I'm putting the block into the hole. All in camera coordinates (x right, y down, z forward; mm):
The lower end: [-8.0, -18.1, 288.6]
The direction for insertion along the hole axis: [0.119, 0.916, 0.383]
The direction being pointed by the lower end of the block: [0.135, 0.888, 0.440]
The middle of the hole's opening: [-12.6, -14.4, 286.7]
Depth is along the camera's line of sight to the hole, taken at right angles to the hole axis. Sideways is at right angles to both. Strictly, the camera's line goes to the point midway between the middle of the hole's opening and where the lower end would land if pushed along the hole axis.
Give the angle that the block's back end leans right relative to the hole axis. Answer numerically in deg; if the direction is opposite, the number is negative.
-1
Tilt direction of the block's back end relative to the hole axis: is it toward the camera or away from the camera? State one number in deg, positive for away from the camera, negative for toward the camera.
-4
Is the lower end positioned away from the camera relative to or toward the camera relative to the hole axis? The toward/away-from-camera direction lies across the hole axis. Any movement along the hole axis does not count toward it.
away
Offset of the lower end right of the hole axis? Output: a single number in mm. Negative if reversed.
5.1
